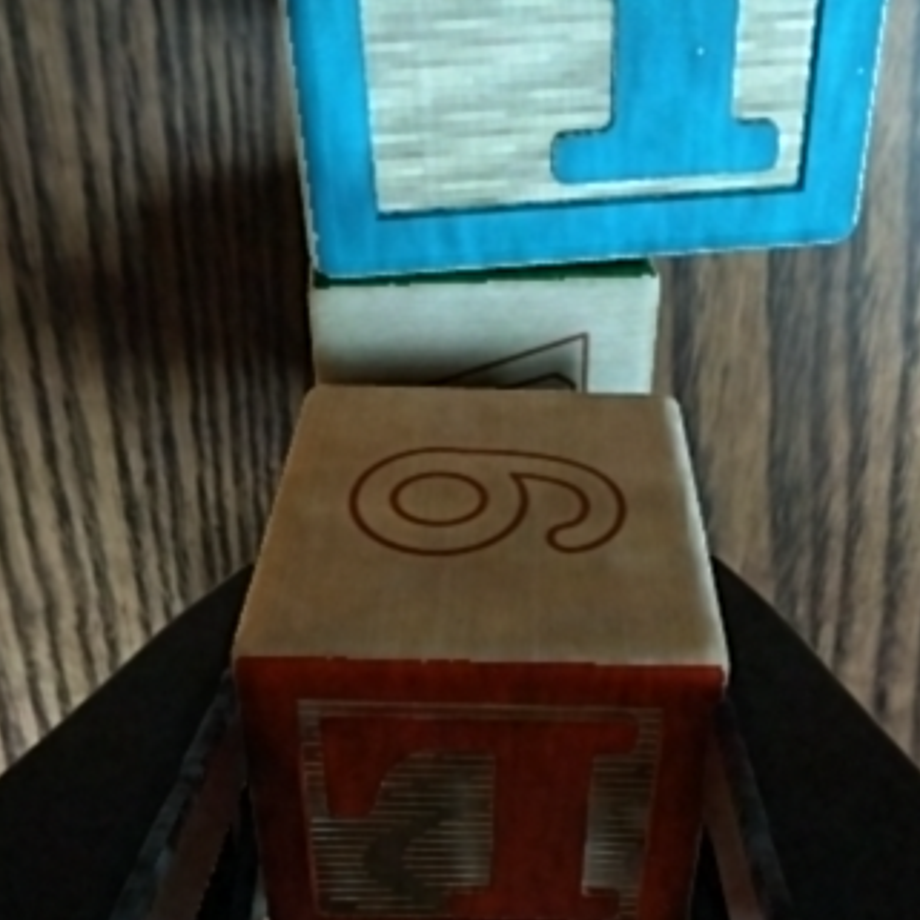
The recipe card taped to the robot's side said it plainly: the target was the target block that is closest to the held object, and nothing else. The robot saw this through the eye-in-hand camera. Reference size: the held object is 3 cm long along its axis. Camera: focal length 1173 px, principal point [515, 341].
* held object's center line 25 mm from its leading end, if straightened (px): [522, 760]
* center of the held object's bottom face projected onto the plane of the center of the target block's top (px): [483, 477]
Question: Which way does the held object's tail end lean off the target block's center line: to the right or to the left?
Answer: left
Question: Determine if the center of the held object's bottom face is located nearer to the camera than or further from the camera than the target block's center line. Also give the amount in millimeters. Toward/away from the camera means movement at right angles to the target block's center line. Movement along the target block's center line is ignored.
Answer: further, 5.4 mm
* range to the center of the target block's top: 10.5 cm
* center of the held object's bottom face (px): [490, 526]
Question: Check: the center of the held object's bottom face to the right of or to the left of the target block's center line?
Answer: left
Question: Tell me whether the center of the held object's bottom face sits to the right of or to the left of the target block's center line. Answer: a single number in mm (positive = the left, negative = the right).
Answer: 1.0
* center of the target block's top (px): [487, 428]
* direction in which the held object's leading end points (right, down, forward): [0.01, -0.51, 0.86]
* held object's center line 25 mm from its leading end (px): [480, 764]
